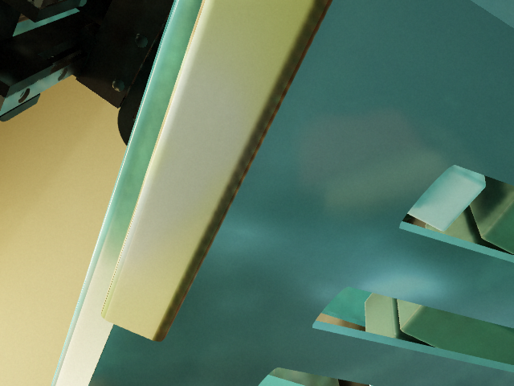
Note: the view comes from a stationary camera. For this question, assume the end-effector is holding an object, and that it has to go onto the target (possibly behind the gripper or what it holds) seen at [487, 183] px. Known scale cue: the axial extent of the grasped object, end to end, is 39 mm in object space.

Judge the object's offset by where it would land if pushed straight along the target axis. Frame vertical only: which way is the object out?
Toward the bottom

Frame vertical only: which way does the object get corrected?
Toward the top

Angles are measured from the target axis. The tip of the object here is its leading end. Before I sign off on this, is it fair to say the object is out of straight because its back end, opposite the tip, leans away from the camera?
Yes

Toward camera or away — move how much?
3 mm toward the camera.

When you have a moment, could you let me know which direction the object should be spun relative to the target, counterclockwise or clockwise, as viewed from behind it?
Counterclockwise

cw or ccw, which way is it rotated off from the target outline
cw

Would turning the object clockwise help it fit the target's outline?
No.
